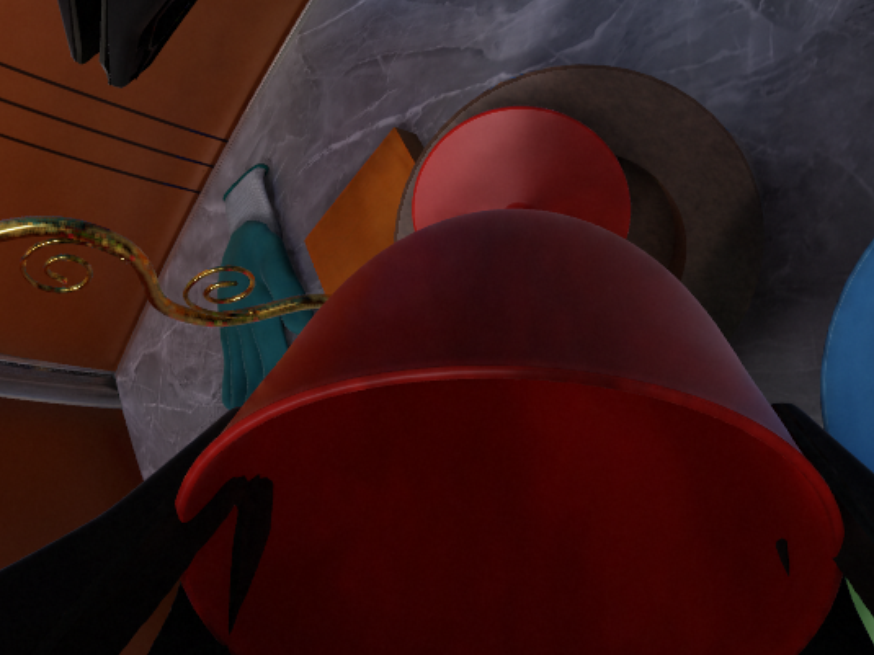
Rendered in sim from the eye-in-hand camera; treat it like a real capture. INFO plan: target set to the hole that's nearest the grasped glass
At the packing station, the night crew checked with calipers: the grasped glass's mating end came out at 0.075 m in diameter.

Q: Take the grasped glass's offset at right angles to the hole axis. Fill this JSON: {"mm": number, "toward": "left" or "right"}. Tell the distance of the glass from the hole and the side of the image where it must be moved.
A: {"mm": 22.9, "toward": "right"}

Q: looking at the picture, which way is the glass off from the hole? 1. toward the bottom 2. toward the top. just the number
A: 2

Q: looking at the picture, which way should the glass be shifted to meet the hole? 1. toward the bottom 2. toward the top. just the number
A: 1

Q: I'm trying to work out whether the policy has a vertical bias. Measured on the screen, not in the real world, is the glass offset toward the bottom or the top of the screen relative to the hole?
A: Top

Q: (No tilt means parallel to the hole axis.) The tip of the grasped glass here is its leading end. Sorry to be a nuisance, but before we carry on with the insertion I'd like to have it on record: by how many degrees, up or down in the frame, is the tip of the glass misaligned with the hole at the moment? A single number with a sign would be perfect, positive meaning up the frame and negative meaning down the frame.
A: +6°
